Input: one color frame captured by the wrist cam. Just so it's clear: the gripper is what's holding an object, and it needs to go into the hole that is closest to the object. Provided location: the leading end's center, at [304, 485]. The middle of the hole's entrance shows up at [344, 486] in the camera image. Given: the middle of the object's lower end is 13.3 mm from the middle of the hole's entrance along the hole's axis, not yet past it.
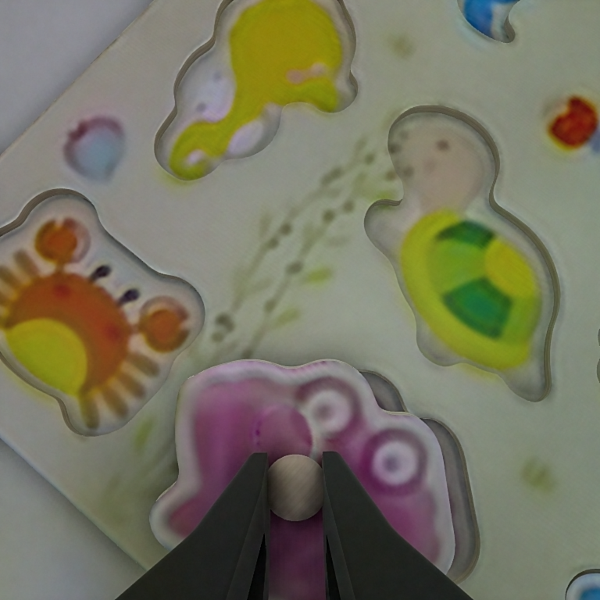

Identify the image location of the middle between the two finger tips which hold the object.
[295, 476]
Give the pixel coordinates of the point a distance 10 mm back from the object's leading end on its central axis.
[306, 502]
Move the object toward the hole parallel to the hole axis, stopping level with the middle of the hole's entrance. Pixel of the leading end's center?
[303, 480]
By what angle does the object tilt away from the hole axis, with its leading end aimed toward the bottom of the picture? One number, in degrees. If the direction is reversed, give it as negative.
-13
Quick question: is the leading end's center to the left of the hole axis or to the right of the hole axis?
Left
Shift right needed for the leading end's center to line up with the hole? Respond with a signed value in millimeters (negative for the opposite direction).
9.4
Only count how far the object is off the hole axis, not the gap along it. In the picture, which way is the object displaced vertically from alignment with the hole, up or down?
Up
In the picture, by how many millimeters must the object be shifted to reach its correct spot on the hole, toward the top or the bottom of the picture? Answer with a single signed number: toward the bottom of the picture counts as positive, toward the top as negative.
+1.3 mm
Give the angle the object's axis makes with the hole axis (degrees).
13°
